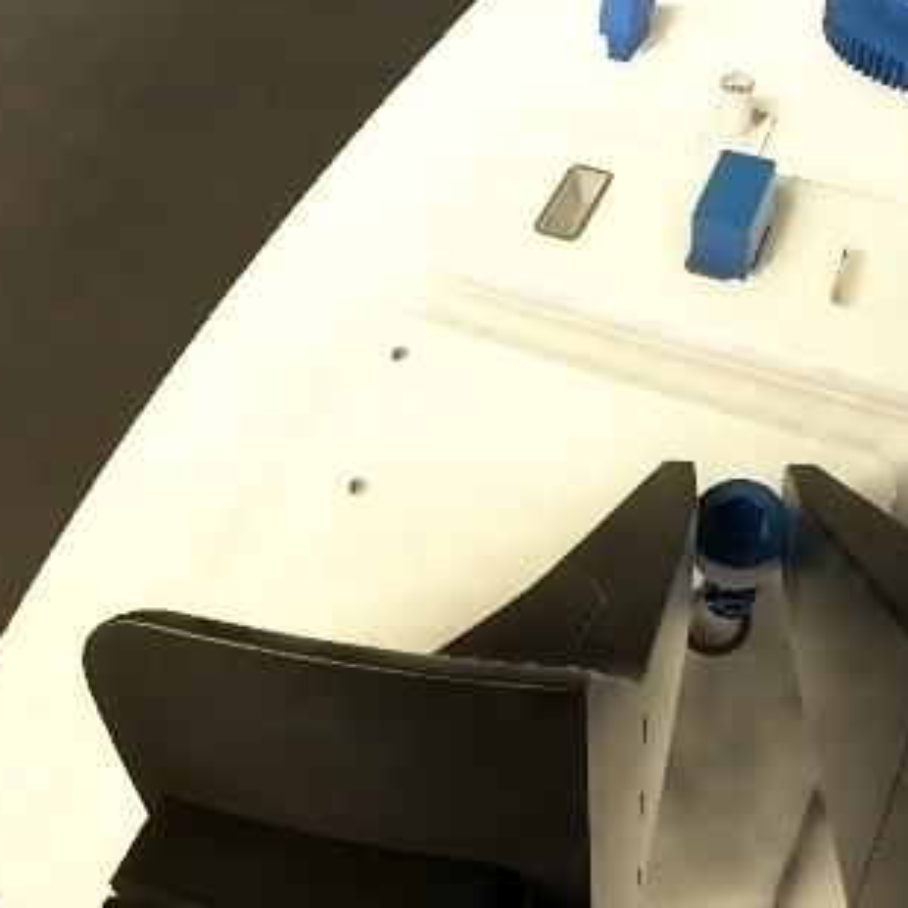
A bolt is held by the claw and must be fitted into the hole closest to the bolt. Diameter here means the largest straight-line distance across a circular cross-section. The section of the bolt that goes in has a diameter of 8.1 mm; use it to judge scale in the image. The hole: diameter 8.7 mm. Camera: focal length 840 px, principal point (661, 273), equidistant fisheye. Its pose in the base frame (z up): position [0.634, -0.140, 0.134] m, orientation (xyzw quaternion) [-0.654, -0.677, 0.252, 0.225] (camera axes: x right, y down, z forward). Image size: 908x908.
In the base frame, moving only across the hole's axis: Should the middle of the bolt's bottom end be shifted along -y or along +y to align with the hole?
-y
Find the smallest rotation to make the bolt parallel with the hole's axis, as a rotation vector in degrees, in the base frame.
[0, 1, 0]
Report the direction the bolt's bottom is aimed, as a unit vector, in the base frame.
[0.02, 0.00, -1.00]
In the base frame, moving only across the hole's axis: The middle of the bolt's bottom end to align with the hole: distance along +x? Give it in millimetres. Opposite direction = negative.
1.3
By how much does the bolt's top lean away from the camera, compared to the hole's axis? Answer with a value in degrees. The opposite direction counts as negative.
1.0
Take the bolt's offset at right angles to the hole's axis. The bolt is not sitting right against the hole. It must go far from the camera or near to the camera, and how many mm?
Near to the camera, by 1.5 mm.
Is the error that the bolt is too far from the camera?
Yes
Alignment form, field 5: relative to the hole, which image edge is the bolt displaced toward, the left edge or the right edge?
Right edge
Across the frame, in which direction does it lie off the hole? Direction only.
right
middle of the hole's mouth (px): (713, 620)
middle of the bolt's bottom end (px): (729, 593)
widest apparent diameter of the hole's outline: 54 px
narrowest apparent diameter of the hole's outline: 49 px
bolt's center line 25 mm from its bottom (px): (738, 532)
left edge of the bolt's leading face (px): (702, 590)
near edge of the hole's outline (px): (709, 645)
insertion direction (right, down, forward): [0.03, 0.63, 0.77]
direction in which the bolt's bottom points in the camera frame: [0.02, 0.65, 0.76]
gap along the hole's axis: 10.9 mm
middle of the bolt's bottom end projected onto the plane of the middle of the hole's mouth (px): (726, 613)
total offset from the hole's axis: 2.4 mm
